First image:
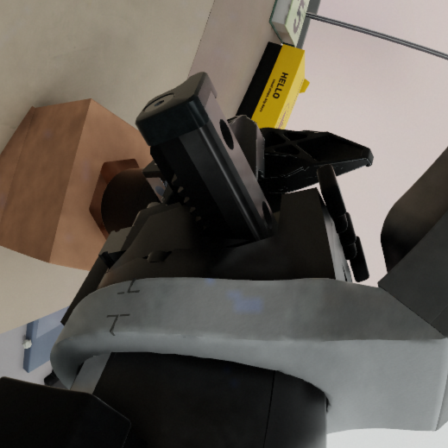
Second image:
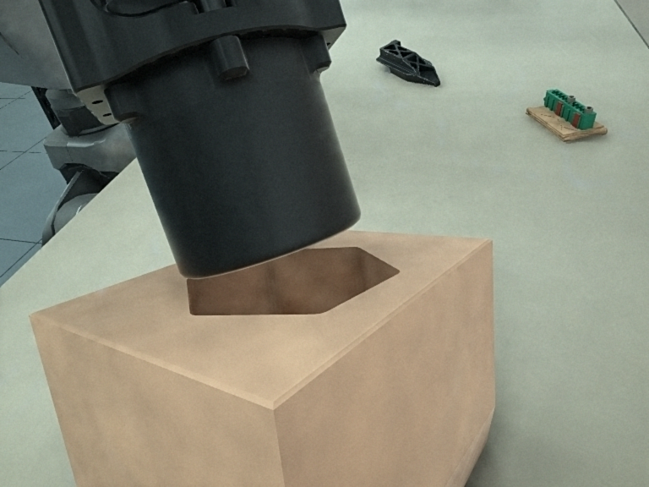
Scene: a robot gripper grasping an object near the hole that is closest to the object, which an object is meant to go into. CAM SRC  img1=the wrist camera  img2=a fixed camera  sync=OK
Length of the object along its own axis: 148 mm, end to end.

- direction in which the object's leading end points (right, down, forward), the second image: [0.31, 0.94, 0.13]
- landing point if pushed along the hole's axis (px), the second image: (278, 279)
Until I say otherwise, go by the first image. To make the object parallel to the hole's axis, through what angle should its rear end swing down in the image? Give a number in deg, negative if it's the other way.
0.4
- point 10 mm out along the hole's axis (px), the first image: (135, 202)
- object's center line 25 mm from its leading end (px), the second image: (243, 156)
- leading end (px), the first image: (132, 207)
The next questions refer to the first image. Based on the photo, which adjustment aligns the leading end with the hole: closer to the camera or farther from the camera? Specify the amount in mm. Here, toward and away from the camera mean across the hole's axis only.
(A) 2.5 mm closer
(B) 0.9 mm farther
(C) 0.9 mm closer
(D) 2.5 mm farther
B
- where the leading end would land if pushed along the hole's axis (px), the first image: (121, 206)
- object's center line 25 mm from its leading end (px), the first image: (159, 209)
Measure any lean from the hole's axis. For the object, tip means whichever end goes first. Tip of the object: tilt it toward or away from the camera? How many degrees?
Toward, 13.4°
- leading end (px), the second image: (274, 247)
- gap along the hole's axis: 8.8 mm
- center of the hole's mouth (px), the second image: (288, 275)
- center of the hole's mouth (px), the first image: (123, 201)
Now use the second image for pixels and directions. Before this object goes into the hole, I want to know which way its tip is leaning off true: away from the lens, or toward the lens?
Toward the lens
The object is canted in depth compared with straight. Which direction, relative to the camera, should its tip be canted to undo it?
Away from the camera
